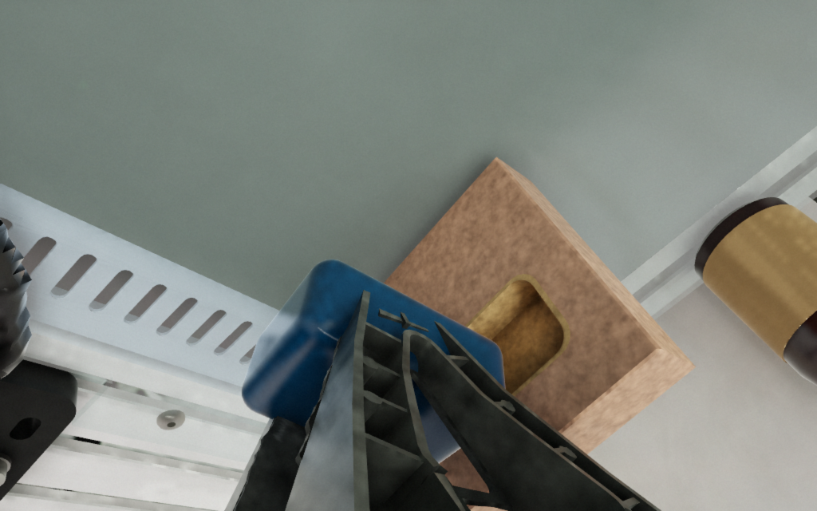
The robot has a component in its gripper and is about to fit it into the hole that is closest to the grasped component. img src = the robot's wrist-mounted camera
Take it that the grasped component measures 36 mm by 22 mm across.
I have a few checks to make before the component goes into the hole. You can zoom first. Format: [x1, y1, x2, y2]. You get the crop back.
[210, 91, 630, 511]
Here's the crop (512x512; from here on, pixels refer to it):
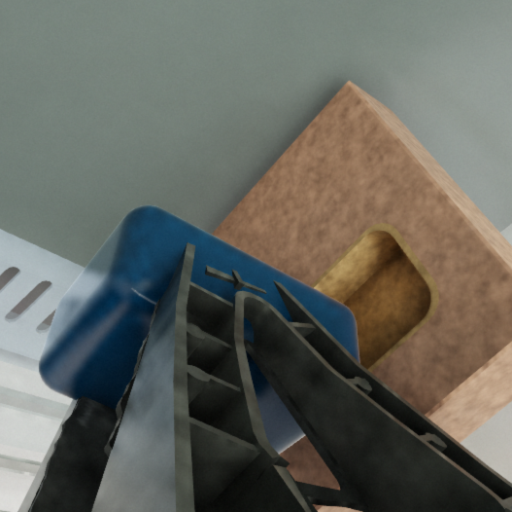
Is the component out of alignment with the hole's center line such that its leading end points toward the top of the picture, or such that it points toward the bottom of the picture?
Down
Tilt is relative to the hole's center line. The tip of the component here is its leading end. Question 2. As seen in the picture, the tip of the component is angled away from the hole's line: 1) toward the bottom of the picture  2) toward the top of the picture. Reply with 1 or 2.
1
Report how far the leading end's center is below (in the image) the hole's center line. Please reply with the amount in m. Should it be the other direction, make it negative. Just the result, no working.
0.0169
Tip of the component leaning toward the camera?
Yes
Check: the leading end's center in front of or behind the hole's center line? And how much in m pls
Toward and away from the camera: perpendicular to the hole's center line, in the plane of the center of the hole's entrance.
In front, 0.0067 m
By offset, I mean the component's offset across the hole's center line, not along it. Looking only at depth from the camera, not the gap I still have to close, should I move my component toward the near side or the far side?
Toward the far side.
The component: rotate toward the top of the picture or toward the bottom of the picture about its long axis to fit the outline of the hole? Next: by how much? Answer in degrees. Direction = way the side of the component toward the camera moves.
Up, 12°
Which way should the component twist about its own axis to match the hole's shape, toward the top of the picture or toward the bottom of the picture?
Up
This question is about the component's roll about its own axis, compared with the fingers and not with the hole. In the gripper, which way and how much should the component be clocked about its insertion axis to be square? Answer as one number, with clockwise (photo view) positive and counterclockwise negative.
-11°
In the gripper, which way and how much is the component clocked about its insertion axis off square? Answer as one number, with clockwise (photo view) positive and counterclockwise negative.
11°
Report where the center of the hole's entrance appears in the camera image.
(346, 319)
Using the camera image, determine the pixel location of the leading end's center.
(310, 394)
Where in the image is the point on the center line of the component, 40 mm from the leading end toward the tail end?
(130, 311)
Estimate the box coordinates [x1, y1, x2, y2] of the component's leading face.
[260, 312, 369, 474]
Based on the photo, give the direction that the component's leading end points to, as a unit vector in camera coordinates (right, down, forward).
[0.83, 0.46, 0.32]
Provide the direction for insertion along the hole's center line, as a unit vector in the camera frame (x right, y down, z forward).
[0.70, 0.32, 0.64]
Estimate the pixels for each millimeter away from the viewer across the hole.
3.6
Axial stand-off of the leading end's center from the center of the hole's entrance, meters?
0.0132 m
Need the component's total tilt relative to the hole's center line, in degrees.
21°
